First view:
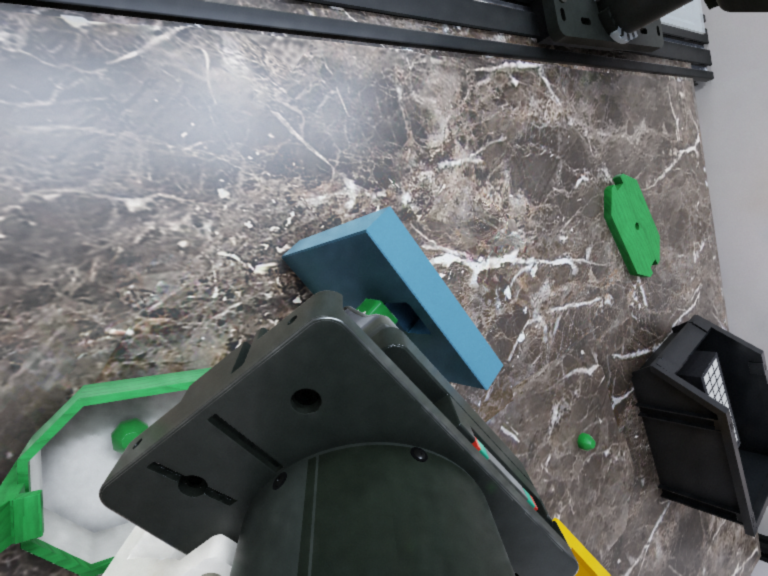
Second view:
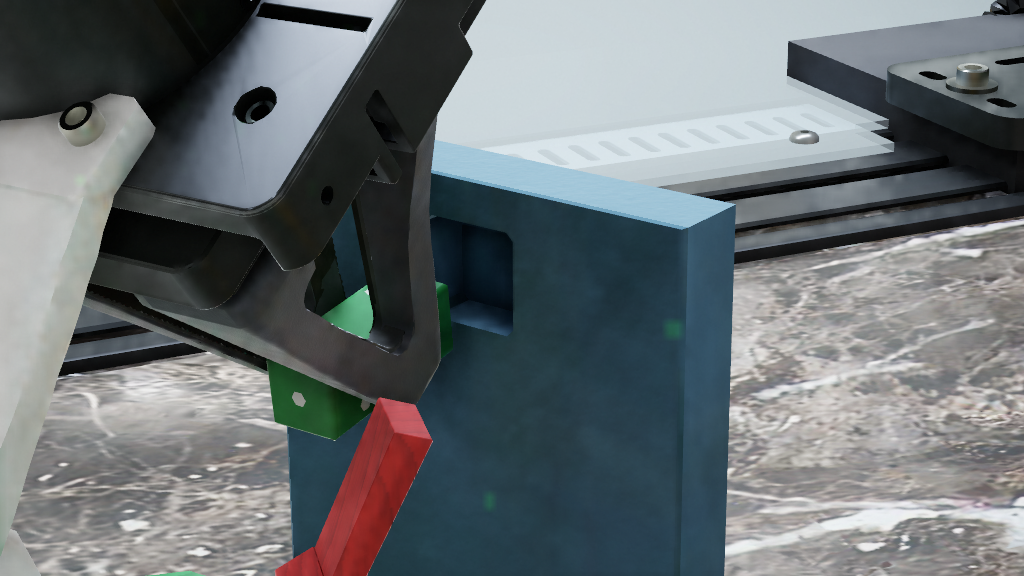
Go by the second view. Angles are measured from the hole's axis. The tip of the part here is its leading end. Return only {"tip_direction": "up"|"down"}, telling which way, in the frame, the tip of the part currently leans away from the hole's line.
{"tip_direction": "up"}

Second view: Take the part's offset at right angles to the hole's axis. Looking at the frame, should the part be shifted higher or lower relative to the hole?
Higher

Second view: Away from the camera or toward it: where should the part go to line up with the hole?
Toward it
